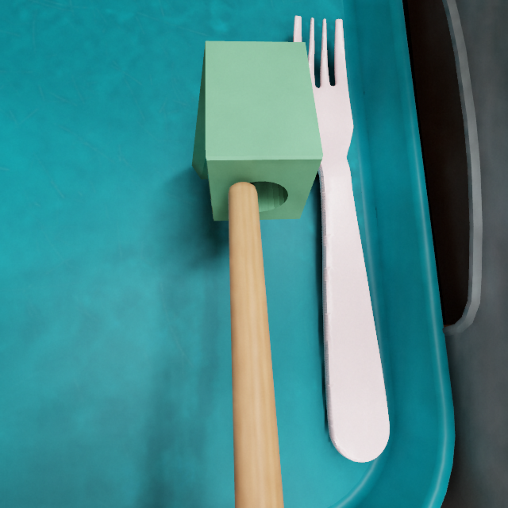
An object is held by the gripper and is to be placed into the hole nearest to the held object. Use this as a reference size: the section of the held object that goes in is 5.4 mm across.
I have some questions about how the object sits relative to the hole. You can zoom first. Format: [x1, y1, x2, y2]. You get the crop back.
[120, 50, 400, 330]
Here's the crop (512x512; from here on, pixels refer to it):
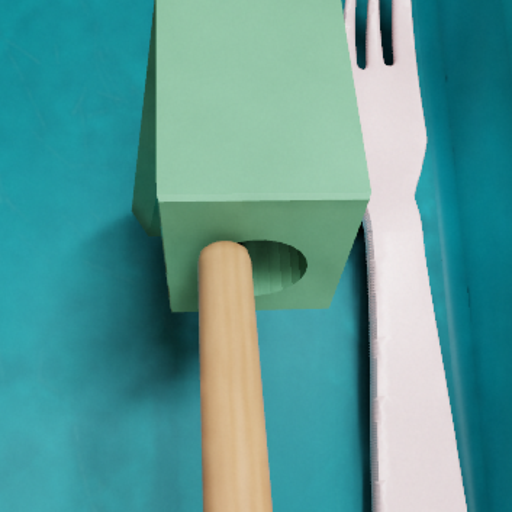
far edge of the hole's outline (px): (255, 295)
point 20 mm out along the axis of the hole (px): (268, 457)
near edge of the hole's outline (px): (254, 239)
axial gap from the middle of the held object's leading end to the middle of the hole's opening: 1 mm
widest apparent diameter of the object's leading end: 53 px
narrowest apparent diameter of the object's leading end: 28 px
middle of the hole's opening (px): (255, 269)
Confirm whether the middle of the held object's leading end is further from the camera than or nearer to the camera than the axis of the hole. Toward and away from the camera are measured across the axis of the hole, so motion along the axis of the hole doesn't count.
nearer
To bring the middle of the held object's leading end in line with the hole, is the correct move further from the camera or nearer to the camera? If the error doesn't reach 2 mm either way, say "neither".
further
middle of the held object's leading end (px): (223, 251)
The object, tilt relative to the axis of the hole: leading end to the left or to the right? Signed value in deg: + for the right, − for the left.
-0.2
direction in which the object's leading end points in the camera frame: [-0.06, -0.93, 0.35]
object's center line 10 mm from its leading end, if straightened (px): (228, 347)
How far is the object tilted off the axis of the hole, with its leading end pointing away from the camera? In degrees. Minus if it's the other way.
-1.3
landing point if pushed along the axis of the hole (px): (223, 240)
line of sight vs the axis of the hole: 58.7°
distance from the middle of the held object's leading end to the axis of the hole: 6 mm
